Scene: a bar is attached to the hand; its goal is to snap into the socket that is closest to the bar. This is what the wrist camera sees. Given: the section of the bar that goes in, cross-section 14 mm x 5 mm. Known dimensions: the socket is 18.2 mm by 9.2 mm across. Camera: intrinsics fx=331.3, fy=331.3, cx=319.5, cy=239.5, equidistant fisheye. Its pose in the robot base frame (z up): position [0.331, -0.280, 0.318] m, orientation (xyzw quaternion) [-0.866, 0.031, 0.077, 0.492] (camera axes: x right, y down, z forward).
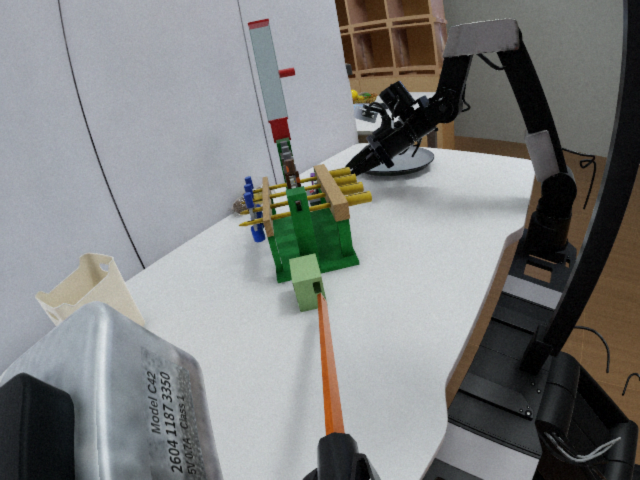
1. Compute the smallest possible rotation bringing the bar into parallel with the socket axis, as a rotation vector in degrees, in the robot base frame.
[21, 4, 3]
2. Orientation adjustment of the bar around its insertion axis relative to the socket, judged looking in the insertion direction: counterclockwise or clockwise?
clockwise
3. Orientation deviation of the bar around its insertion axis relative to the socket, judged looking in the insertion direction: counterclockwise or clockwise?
counterclockwise
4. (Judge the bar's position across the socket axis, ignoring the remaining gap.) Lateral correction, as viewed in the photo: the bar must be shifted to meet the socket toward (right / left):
Left
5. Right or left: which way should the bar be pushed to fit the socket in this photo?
It should be pushed to the left.
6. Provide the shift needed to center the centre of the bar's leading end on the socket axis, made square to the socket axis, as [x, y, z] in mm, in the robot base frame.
[-3.3, -0.6, 2.1]
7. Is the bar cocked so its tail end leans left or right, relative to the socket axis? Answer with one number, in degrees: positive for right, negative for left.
-3
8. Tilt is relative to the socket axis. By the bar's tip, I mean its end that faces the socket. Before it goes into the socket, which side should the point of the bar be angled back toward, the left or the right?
It should be angled back toward the left.
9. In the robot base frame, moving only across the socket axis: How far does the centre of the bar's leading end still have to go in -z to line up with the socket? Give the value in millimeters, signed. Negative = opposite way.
-2.1
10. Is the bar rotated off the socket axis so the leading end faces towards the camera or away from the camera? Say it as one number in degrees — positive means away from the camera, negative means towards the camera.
21
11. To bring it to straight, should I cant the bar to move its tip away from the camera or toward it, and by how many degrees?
Tip toward the camera, 21°
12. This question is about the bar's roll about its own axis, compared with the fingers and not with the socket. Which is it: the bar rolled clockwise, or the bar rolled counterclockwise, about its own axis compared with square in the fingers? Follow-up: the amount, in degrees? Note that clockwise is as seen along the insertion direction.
3 degrees counterclockwise
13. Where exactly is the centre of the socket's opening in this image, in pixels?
(317, 287)
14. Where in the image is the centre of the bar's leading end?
(321, 294)
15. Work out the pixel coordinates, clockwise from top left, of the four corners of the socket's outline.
(312, 282), (319, 281), (321, 292), (314, 293)
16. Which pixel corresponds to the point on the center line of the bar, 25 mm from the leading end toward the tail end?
(322, 301)
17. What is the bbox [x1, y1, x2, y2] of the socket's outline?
[312, 281, 321, 293]
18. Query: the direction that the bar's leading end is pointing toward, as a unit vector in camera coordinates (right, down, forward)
[-0.03, -0.16, 0.99]
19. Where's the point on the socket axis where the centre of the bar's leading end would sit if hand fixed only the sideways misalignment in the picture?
(318, 294)
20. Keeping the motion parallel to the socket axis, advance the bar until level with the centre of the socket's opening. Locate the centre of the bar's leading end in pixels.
(319, 288)
